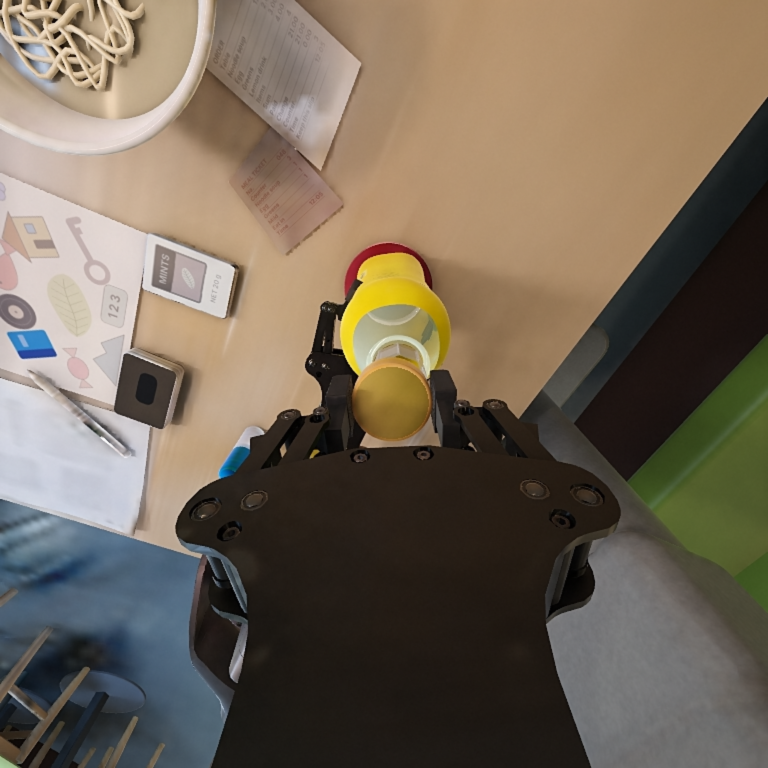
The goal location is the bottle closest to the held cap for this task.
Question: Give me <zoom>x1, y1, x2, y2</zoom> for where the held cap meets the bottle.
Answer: <zoom>320, 320, 460, 460</zoom>
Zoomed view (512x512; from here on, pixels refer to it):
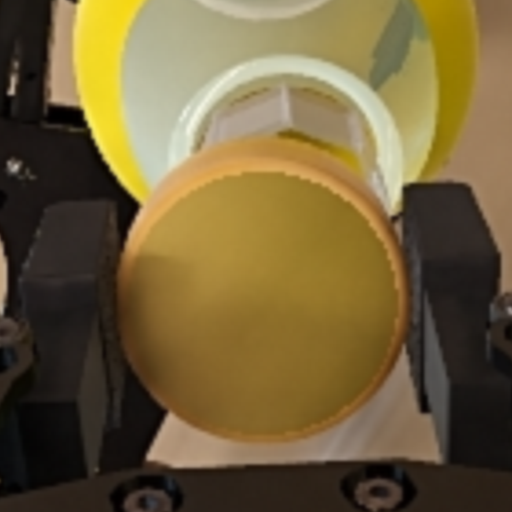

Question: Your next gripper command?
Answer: Tilt the held cap's back end 16° away from the camera, pivoting on its leading end. Move the held cap 4 mm right and 1 mm away from the camera. Then push it straight on.

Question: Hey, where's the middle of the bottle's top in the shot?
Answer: [289, 213]

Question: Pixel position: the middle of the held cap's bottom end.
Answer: [262, 273]

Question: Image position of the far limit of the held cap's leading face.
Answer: [272, 405]

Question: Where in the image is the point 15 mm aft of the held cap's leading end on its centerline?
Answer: [262, 303]

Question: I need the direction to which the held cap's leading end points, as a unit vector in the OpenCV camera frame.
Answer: [0.03, -0.17, 0.98]

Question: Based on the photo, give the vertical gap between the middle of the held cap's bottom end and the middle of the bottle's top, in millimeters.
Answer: 17 mm

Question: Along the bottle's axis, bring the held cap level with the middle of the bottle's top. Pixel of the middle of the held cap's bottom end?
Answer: [259, 210]

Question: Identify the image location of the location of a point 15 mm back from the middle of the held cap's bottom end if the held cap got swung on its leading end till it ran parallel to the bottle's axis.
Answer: [266, 341]
